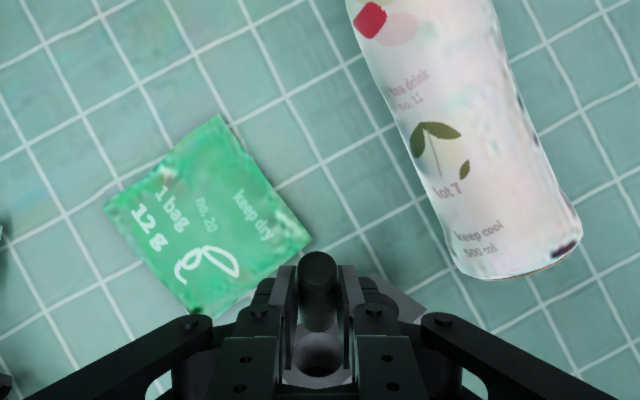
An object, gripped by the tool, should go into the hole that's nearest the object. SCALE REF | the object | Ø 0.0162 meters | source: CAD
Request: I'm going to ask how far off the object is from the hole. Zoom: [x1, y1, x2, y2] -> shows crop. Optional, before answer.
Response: [160, 130, 430, 400]
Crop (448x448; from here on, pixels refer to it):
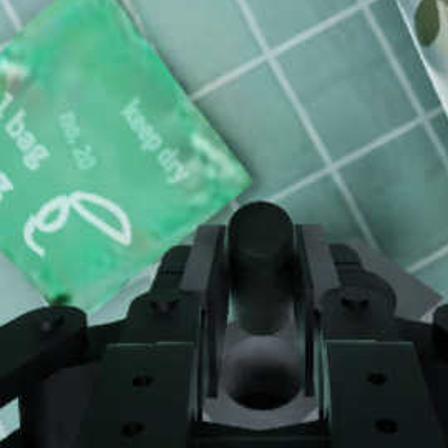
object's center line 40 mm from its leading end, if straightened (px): (260, 184)
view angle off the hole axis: 35 degrees
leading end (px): (261, 305)
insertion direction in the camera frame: [0.00, 0.83, 0.55]
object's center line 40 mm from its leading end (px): (260, 232)
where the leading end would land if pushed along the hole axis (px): (262, 338)
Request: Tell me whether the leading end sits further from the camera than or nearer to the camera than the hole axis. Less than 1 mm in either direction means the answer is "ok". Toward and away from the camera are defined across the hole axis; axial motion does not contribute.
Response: further
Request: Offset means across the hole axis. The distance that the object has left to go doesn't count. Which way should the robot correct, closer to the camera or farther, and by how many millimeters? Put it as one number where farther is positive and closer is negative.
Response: -10.1 mm
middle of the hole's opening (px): (262, 371)
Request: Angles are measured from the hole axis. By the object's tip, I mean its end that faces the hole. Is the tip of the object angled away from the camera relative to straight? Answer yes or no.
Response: yes
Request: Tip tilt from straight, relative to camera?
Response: 19° away from the camera.
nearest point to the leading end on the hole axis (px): (262, 337)
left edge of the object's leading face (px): (230, 305)
